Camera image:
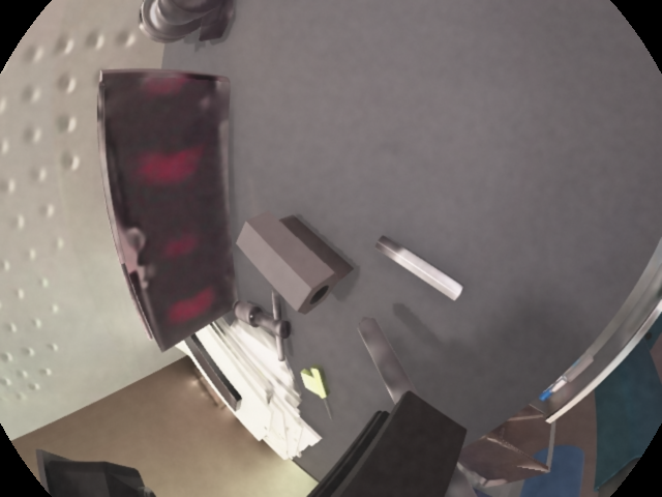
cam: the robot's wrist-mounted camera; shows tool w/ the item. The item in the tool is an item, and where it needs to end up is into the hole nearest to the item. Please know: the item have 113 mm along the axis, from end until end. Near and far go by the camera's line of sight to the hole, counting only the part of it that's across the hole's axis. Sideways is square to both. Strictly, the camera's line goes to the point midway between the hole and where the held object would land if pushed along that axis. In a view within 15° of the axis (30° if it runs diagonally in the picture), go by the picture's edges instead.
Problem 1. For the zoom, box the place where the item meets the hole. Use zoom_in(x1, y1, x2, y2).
zoom_in(240, 190, 440, 390)
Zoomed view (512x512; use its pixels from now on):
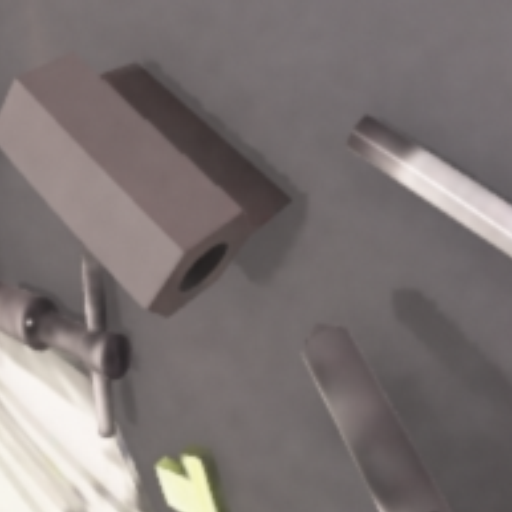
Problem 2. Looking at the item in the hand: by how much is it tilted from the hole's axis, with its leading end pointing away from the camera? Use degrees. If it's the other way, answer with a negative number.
22
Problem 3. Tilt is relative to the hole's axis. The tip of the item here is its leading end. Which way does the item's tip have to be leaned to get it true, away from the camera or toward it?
Toward
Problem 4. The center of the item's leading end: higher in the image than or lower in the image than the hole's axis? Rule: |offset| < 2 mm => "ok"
higher
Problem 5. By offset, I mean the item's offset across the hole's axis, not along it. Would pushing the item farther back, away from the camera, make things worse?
No
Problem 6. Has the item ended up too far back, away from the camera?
No
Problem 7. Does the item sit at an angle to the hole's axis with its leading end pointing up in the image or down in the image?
up
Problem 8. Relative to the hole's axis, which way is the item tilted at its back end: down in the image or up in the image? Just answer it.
down
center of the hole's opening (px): (203, 267)
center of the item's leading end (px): (316, 324)
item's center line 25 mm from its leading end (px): (392, 469)
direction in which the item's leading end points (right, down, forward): [-0.35, -0.64, 0.69]
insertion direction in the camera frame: [-0.70, -0.62, 0.36]
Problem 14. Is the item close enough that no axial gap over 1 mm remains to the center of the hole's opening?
no
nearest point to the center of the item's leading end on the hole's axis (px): (294, 355)
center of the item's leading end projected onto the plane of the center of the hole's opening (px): (216, 231)
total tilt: 28°
